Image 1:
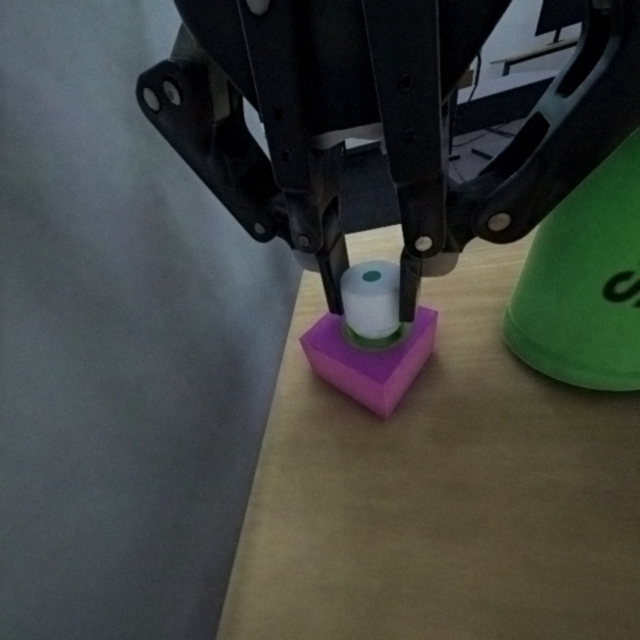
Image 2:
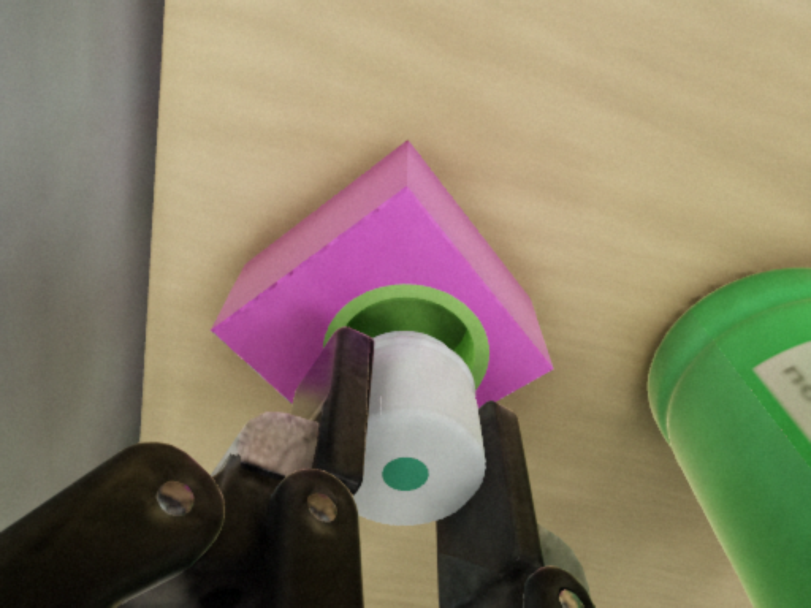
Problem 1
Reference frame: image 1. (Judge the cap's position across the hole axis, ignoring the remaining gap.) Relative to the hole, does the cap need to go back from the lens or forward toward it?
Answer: Back from the lens, 2.3 mm.
